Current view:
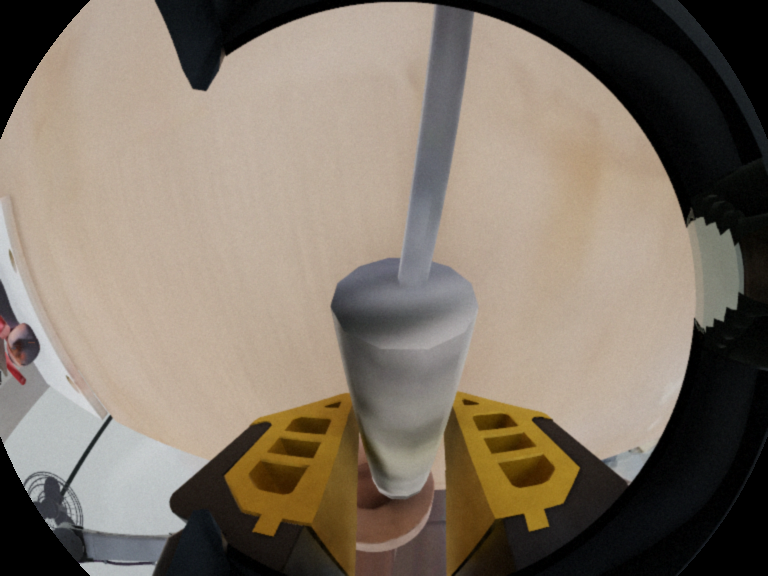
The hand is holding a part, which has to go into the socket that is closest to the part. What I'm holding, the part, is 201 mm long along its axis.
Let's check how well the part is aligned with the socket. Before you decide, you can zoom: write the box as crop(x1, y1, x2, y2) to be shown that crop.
crop(260, 260, 520, 520)
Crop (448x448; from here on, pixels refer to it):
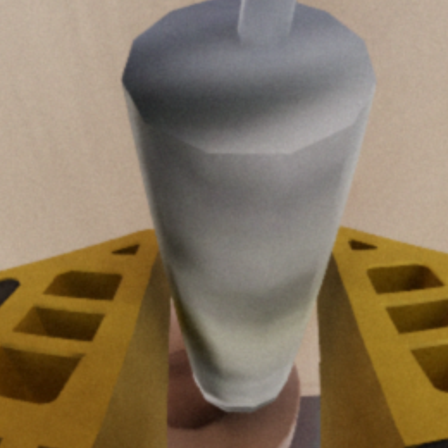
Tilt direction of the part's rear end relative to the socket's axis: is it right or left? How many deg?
Right, 1.3 degrees
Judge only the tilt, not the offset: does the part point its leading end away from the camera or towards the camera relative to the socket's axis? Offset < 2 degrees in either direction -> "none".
Away
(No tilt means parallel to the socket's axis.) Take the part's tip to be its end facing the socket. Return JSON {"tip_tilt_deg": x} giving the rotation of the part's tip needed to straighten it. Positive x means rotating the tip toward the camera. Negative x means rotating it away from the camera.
{"tip_tilt_deg": 10.0}
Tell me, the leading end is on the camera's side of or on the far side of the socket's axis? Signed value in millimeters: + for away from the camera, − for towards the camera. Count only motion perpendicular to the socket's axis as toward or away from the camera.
2
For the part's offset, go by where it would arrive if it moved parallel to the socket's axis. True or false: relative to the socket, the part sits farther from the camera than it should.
True
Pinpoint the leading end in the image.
(240, 370)
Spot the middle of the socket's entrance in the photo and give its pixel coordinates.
(188, 388)
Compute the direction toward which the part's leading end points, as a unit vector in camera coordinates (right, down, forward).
[0.02, 0.80, 0.60]
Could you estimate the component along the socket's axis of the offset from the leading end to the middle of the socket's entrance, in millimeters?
3 mm
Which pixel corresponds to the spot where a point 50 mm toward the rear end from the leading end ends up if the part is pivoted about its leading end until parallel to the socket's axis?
(234, 273)
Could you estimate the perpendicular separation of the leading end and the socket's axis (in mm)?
16 mm
